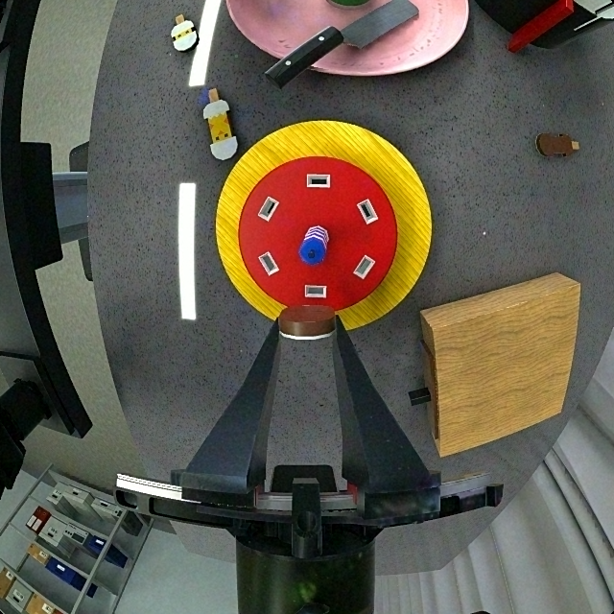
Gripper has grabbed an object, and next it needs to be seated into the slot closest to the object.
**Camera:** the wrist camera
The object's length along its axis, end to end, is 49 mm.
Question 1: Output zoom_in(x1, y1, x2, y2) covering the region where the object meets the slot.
zoom_in(270, 250, 370, 350)
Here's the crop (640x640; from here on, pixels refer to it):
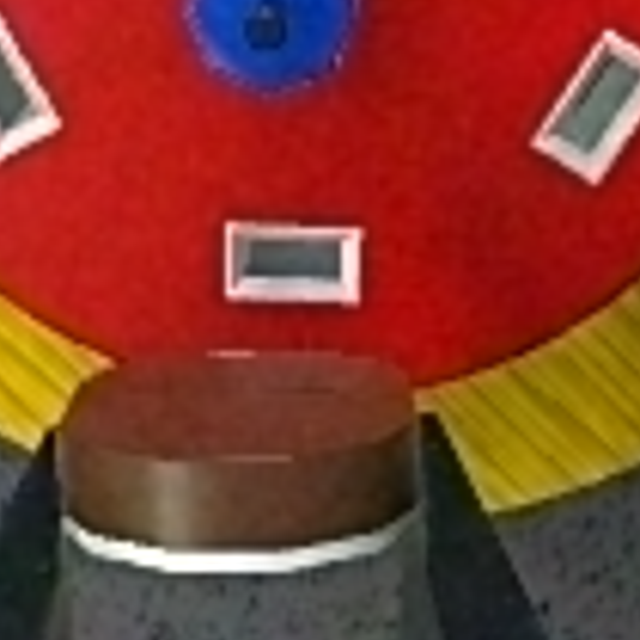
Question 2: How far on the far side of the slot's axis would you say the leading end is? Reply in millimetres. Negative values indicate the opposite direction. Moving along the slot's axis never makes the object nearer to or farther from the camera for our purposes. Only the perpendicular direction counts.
0.8
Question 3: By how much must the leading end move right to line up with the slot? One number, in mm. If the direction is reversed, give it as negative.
2.0
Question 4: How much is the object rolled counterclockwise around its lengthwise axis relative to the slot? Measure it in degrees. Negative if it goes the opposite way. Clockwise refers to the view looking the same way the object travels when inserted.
3.1
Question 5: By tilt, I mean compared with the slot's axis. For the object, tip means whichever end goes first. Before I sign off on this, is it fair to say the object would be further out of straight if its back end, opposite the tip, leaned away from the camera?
No
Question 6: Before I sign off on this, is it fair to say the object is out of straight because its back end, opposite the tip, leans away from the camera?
No
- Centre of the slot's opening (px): [292, 263]
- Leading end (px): [256, 359]
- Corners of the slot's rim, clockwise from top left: [236, 234], [350, 239], [348, 292], [235, 288]
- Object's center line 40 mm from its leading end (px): [237, 479]
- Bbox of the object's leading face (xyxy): [212, 348, 300, 371]
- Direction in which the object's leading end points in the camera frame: [0.04, -0.21, 0.98]
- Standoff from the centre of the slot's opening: 26.6 mm
